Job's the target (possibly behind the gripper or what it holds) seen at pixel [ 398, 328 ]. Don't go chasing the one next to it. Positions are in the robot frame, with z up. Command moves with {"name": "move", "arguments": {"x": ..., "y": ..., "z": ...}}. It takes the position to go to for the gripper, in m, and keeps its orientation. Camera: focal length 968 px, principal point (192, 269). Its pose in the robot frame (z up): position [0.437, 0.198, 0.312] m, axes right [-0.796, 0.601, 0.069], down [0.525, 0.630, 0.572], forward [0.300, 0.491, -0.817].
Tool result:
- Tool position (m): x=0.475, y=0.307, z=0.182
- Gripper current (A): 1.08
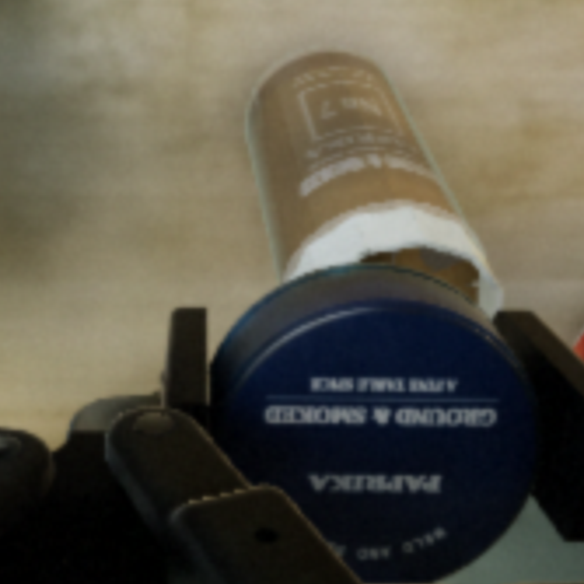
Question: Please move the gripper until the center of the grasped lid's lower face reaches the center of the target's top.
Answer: {"name": "move", "arguments": {"x": 0.470, "y": 0.334, "z": 0.138}}
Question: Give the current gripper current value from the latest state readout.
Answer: 1.08 A
